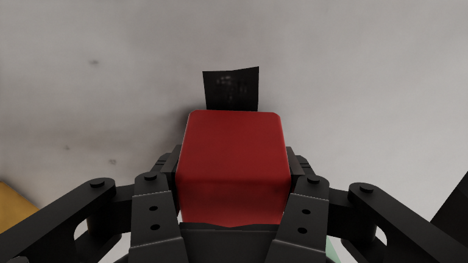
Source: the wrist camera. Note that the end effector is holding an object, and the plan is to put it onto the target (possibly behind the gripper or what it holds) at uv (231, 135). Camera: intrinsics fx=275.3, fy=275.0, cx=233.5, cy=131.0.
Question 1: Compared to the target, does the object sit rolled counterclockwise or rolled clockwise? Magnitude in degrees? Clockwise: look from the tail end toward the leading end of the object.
0 degrees
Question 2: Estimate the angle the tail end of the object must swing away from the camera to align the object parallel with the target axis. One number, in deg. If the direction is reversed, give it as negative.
-3
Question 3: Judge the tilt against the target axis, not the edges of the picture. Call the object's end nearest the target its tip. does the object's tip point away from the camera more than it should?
no
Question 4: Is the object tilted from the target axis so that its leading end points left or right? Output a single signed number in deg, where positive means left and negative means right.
-12
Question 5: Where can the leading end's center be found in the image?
(233,141)
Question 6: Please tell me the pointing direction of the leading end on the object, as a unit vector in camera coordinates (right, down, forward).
[0.02, -0.66, 0.75]
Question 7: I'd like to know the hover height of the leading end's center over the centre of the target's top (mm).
6.7 mm
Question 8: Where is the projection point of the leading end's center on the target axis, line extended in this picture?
(233,142)
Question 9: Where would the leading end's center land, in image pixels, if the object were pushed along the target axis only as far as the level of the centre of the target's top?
(231,134)
